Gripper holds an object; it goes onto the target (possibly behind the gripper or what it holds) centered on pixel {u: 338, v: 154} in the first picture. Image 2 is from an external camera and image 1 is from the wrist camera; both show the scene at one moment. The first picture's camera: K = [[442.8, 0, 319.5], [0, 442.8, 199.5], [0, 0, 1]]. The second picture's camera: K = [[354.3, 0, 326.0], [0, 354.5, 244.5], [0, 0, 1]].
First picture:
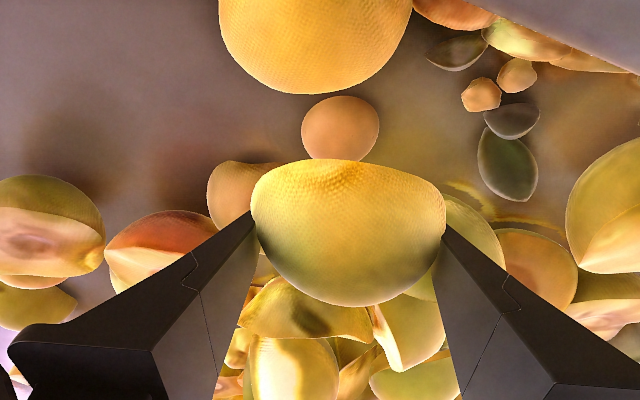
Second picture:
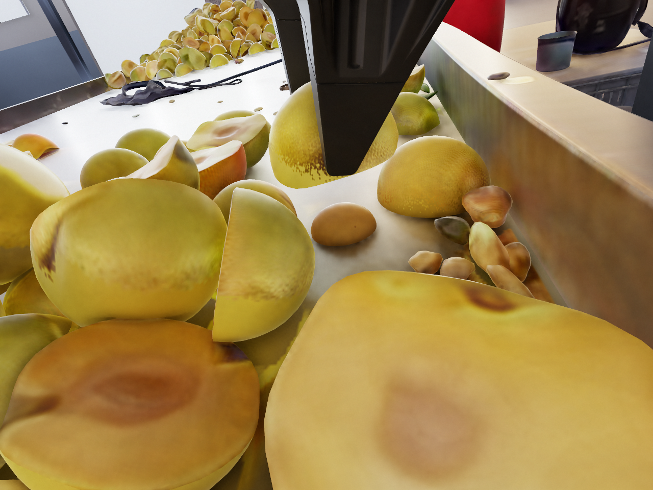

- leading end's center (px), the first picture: [346, 210]
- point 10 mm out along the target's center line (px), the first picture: [338, 174]
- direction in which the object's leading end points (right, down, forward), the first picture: [0.07, -0.83, 0.55]
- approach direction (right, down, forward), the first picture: [0.06, -0.79, 0.61]
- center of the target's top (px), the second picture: [338, 207]
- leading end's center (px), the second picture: [334, 154]
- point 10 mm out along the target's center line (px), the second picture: [334, 189]
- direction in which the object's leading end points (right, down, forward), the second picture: [0.27, 0.79, 0.55]
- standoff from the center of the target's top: 28.4 mm
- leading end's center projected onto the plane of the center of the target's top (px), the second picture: [345, 208]
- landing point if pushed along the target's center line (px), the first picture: [347, 149]
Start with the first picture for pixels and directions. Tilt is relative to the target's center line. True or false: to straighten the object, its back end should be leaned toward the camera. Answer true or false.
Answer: true
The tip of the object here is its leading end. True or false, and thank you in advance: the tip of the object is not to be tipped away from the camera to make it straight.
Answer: False
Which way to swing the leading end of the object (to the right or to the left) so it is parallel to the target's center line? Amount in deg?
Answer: left, 1°
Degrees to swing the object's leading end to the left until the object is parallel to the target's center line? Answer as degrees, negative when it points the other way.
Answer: 1
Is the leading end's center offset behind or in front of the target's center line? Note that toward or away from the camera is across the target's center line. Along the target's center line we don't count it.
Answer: in front
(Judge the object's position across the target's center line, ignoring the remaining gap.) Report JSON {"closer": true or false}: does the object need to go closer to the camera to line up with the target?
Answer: {"closer": false}
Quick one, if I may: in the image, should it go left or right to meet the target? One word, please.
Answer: left
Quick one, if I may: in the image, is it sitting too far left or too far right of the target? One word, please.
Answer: right
